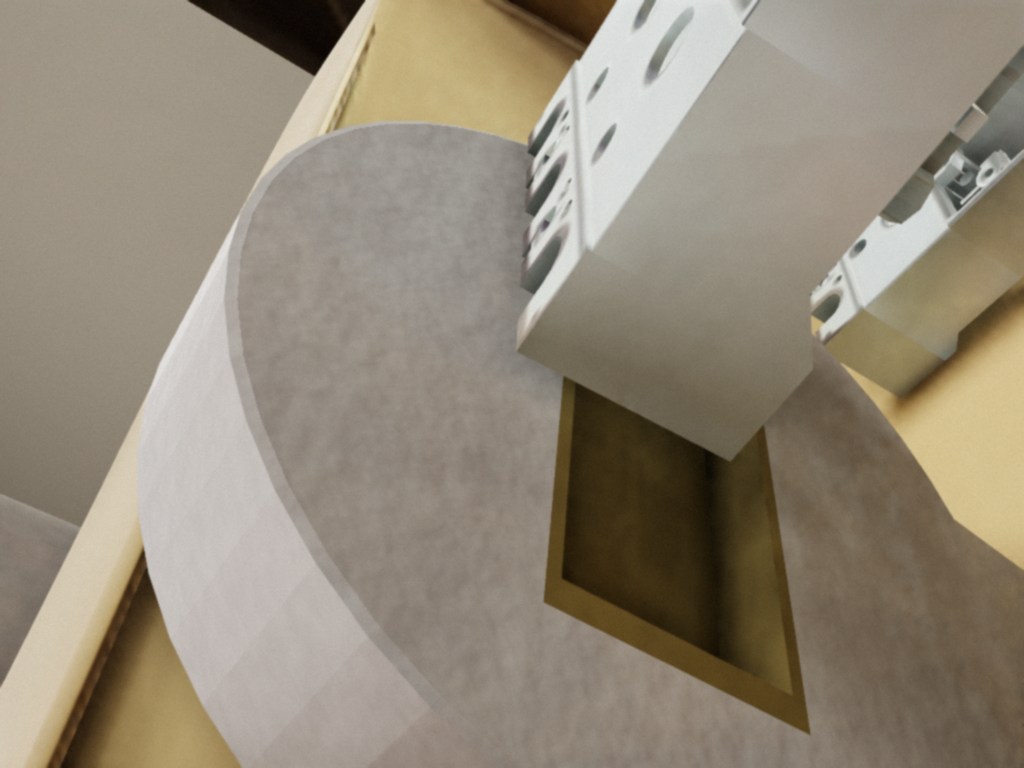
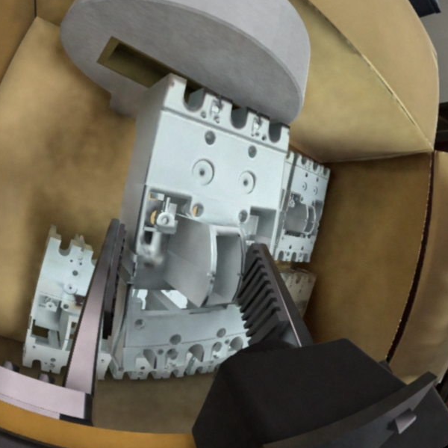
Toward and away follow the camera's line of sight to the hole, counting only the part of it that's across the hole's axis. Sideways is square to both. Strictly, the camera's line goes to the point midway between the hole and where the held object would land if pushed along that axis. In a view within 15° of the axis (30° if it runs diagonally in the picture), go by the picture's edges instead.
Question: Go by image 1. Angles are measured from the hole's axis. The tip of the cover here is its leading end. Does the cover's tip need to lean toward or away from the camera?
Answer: It needs to lean away from the camera.

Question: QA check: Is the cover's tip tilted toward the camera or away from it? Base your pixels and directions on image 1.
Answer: The tip is tilted 4° toward the camera.

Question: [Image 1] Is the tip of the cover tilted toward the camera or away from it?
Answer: toward

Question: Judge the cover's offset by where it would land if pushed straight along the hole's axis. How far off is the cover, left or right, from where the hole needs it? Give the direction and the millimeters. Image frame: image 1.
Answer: 22.9 mm left

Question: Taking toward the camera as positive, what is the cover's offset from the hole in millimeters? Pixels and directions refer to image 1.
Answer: -15.1 mm

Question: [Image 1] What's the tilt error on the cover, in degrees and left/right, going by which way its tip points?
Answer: 4° right
